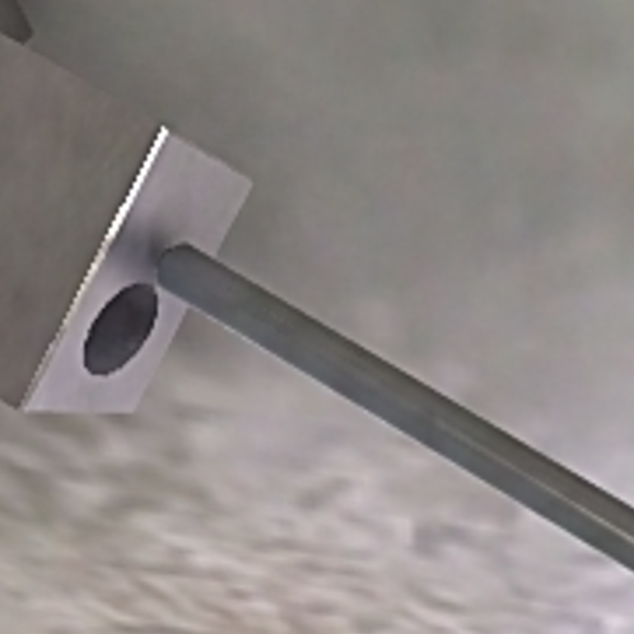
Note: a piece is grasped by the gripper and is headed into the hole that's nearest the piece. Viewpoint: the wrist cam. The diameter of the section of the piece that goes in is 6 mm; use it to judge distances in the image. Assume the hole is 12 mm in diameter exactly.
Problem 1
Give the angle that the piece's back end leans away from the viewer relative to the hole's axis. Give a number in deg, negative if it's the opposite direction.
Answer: -4.5
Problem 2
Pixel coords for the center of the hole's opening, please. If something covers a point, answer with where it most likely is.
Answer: (122, 329)
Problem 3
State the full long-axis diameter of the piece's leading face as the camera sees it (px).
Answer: 52 px
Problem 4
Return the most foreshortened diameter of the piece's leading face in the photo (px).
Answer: 31 px
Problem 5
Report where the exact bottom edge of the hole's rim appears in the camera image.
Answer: (93, 375)
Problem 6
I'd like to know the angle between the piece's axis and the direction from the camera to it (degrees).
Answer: 57.6°
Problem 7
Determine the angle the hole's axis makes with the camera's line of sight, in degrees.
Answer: 62.1°
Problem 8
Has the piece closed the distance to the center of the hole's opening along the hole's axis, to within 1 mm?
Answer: Yes
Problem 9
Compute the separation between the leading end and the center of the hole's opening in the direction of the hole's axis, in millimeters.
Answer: 0.4 mm
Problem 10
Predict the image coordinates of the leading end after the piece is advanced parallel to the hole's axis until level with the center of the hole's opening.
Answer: (164, 259)
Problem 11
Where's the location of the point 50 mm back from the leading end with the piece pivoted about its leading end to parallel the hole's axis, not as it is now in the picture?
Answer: (551, 482)
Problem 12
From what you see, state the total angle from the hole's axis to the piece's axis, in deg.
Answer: 4.6°
